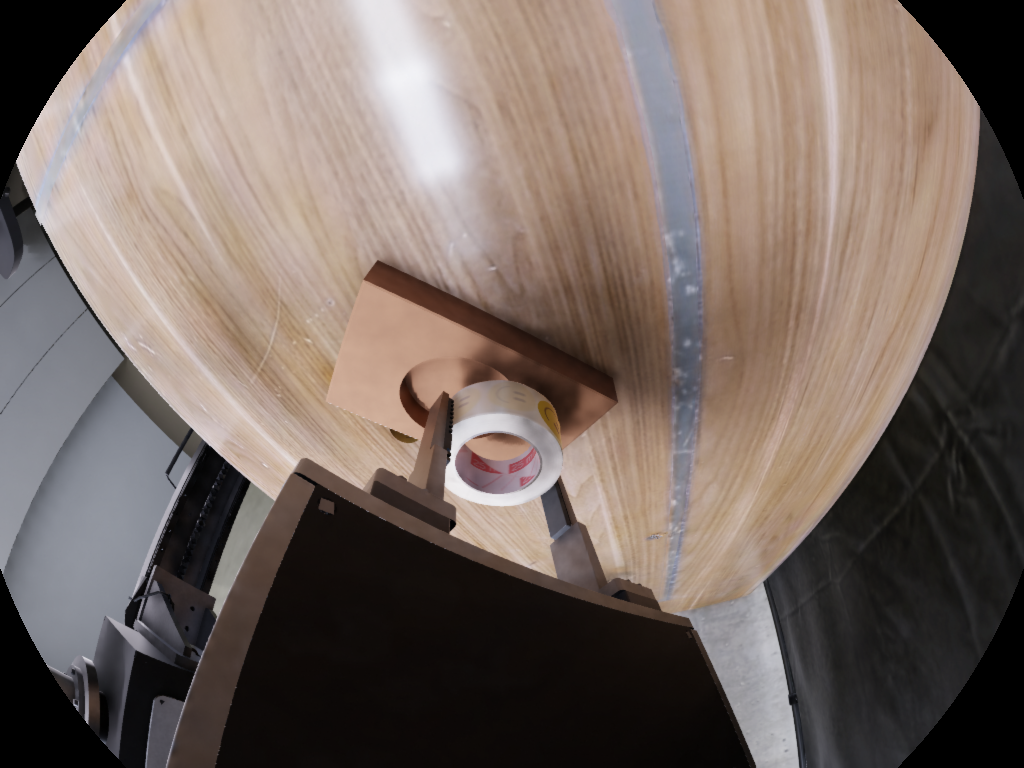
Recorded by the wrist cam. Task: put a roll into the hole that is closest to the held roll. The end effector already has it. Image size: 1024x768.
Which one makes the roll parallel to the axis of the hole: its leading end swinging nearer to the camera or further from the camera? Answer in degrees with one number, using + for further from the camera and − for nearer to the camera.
-12
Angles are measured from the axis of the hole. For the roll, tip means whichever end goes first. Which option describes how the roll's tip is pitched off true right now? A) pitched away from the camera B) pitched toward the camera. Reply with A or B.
A
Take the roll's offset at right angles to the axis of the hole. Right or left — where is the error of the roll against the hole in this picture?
Right
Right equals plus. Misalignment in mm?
26 mm
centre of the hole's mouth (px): x=458, y=402
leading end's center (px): x=500, y=428
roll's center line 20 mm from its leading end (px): x=498, y=452
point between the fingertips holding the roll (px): x=496, y=437
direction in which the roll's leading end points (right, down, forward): [0.01, -0.53, 0.85]
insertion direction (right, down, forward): [0.03, -0.70, 0.72]
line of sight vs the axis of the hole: 48°
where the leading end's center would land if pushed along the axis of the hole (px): x=501, y=407
